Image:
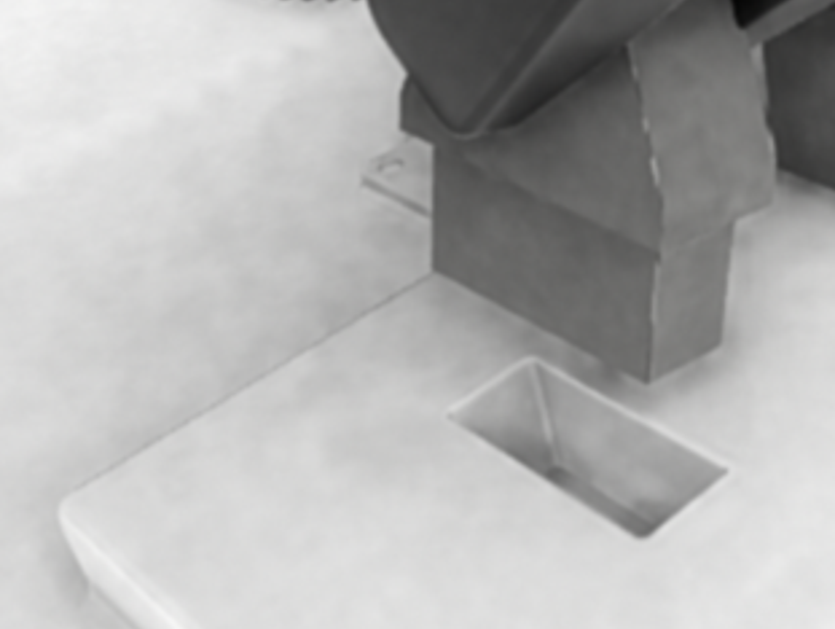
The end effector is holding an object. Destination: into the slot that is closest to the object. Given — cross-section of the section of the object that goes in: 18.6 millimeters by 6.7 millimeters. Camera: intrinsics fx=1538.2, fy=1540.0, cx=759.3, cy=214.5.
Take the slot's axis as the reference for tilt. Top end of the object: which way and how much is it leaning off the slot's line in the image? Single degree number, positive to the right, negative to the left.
14°
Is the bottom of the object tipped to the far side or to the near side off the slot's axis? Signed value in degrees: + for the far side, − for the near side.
-5
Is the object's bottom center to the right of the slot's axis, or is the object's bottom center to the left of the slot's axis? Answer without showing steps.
right
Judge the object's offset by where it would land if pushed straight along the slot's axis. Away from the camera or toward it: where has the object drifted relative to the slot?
Away from it
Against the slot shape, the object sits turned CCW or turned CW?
CCW
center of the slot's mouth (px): [581, 439]
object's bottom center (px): [572, 305]
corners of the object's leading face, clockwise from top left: [429, 268], [508, 238], [721, 345], [646, 385]
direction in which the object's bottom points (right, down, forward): [-0.11, 0.90, 0.42]
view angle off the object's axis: 61 degrees
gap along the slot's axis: 0.0096 m
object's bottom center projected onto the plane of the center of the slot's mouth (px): [598, 424]
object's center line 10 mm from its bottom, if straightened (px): [541, 168]
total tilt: 15 degrees
